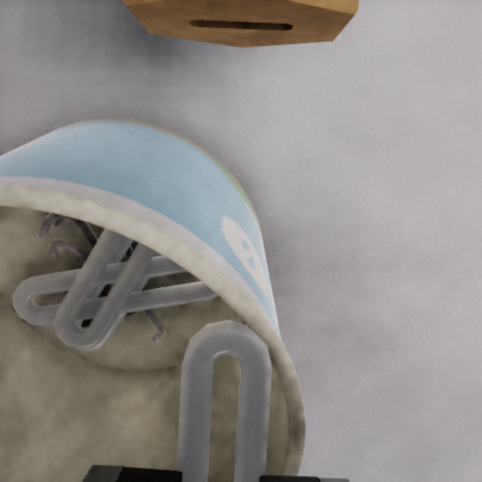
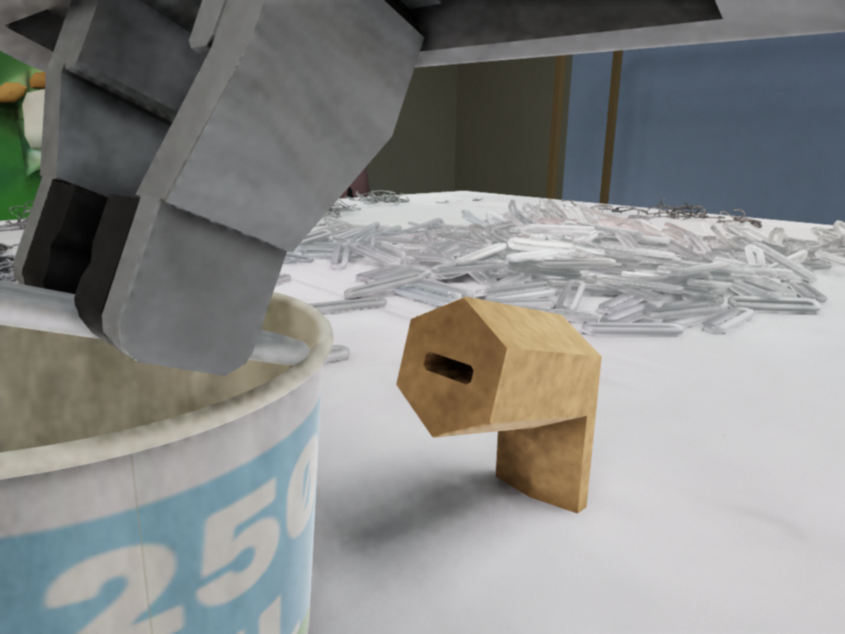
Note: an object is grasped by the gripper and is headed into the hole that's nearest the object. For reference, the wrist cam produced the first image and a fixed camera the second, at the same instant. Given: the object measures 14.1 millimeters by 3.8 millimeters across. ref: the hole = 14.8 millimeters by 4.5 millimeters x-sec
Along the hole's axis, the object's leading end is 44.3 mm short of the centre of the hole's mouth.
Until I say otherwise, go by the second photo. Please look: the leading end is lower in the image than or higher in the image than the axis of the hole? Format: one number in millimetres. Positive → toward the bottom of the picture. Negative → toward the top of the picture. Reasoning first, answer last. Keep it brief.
Leading end at (300, 350), hole at (447, 367)
Gap along the axis ≈ 44.3 mm
Pushed straight in, it lands at (449, 359)
Its miss has a component of 8.3 px toward the top of the picture
Scale that way ≈ 4.23 px/mm
Offset = 8.3 / 4.23 = 2.0 mm
Answer: -2.0
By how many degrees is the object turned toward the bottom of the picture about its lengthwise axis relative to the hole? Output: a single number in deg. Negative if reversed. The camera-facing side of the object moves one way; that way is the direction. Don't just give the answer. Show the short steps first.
Across its leading end, its midline runs from (298, 361) to (303, 340)
Matched to the hole, that would run from (298, 360) to (303, 341)
So it's rolled about 1° toward the top of the picture
Answer: -1
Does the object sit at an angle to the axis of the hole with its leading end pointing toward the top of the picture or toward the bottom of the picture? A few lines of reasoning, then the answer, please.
Leading end at (300, 350)
30 mm back along its center line: (138, 324)
If it were straight, that would be at (136, 341)
The difference has a component of 17.5 px toward the top of the picture
At about 6.91 px/mm, that's 17.5 / 6.91 = 2.5 mm
Its rear end leans asin(2.5 / 30) = 5° that way, so its leading end points toward the bottom of the picture
Answer: down
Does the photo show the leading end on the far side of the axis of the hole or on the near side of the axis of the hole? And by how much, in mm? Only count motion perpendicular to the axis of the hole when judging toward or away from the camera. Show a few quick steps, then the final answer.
The second photo: leading end at (300, 350), hole at (447, 367)
The first photo: leading end at (229, 321), hole at (241, 25)
Let g be the gap along the axis, d the offset away from the second photo's camera, and s the offset downward in the second photo
s ≈ -2.0 mm
In the second photo it looks 26.8 mm out along the axis: 0.61 g + 0.79 d + 0.01 s = 26.8
In the first photo it looks 42.9 mm out along the axis: 0.98 g + 0.05 d + 0.21 s = 42.9
Solving: g = 44.2 mm, d = -0.2 mm
Answer: near side, 0.2 mm
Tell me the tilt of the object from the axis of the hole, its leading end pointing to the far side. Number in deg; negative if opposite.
0
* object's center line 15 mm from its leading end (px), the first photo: (224, 413)
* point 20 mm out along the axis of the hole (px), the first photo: (235, 164)
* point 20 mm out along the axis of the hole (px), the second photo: (390, 365)
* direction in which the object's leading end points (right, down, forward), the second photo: [0.64, 0.17, 0.75]
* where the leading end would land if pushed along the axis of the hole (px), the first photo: (240, 22)
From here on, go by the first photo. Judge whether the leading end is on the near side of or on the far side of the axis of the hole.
near side
